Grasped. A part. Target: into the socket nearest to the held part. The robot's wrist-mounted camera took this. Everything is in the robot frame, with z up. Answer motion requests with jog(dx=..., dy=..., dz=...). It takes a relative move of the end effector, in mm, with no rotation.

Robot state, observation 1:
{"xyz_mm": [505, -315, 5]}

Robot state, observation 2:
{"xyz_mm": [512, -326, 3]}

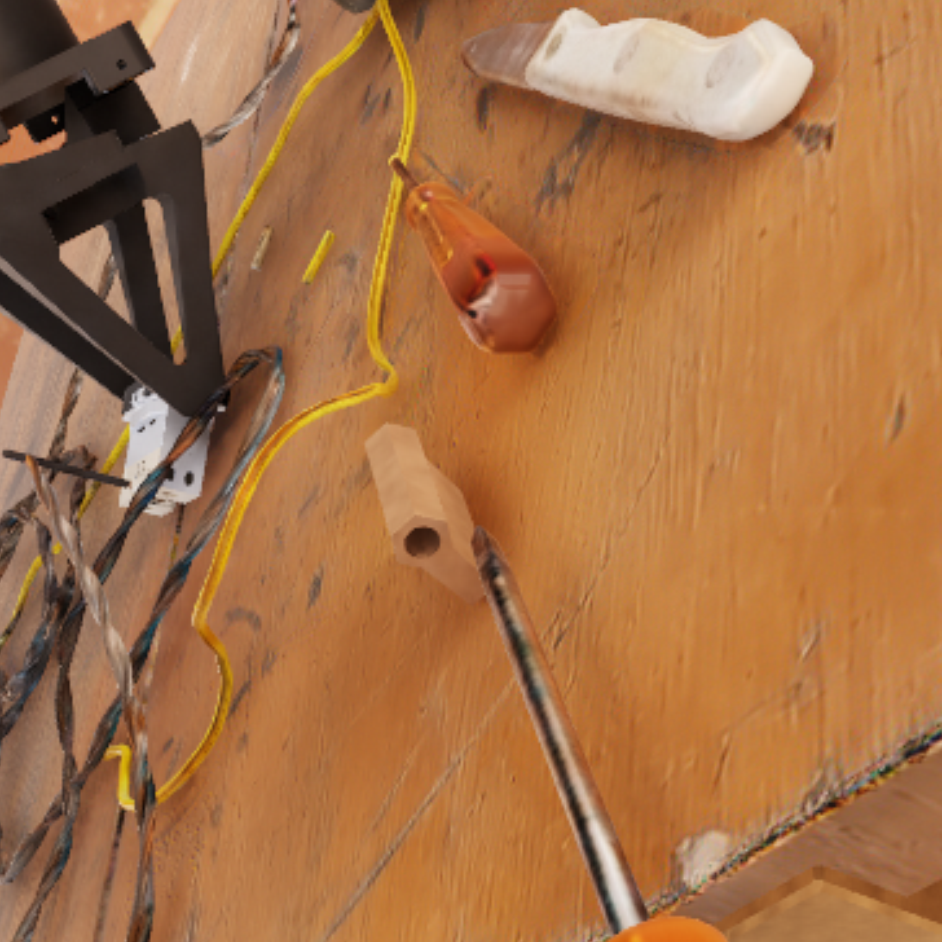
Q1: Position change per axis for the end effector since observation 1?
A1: [7, -11, -2]
